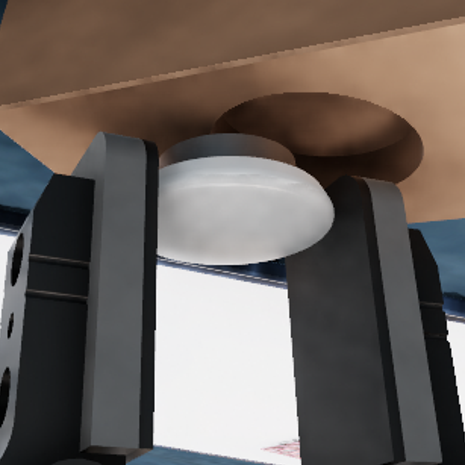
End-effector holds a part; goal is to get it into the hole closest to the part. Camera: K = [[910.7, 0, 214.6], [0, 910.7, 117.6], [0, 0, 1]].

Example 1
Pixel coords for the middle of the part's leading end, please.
(226, 166)
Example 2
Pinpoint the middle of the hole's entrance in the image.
(315, 149)
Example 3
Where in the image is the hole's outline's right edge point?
(422, 160)
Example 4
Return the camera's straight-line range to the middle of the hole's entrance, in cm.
12.9 cm
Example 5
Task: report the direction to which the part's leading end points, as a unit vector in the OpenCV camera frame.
[-0.02, -0.87, 0.50]
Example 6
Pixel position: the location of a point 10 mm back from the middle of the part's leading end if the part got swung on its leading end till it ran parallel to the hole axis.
(217, 232)
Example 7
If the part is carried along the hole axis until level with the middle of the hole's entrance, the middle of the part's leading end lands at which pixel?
(229, 141)
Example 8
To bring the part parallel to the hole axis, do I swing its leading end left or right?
right
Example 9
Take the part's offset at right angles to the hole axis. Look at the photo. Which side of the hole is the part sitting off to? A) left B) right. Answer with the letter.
A
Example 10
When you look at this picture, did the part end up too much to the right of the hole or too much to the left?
left
